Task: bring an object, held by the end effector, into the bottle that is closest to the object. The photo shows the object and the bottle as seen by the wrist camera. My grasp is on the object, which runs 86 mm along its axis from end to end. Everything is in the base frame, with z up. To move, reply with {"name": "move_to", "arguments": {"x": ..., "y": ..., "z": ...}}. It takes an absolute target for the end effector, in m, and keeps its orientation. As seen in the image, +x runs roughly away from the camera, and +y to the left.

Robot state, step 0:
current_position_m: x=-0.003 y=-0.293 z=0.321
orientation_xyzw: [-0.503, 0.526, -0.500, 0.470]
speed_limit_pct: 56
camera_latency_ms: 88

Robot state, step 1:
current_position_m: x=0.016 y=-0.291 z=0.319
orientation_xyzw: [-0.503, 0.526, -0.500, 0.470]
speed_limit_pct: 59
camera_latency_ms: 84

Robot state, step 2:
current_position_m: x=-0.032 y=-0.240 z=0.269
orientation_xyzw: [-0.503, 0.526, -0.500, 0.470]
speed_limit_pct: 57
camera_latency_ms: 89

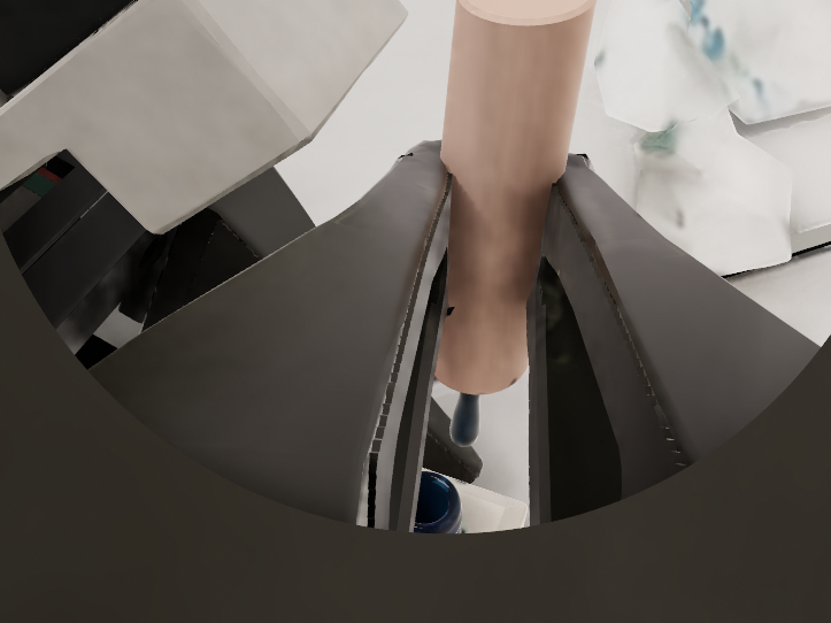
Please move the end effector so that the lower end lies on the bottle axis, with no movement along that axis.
{"name": "move_to", "arguments": {"x": -0.041, "y": -0.234, "z": 0.269}}
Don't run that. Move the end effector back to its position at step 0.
{"name": "move_to", "arguments": {"x": -0.003, "y": -0.293, "z": 0.321}}
